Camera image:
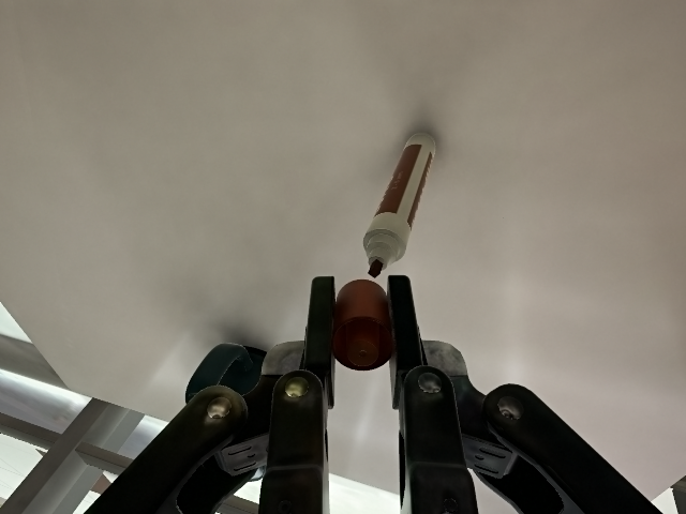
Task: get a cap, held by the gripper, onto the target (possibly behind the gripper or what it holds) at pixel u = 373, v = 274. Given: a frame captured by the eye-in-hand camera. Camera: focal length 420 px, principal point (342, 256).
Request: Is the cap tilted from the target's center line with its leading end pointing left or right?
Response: Left
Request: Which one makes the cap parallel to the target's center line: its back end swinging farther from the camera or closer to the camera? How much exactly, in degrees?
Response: 21° farther
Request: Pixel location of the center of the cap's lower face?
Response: (362, 301)
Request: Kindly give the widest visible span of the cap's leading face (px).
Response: 52
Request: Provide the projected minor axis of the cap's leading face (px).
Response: 45
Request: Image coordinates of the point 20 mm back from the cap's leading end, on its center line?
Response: (362, 333)
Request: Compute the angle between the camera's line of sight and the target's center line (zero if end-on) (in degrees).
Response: 44
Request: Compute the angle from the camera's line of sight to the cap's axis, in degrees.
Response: 29
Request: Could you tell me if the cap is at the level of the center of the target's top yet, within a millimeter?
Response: No
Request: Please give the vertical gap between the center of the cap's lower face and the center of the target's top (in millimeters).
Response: 15.1
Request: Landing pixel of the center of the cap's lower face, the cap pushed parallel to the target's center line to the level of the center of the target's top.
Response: (372, 273)
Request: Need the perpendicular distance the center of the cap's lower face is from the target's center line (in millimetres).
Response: 0.4
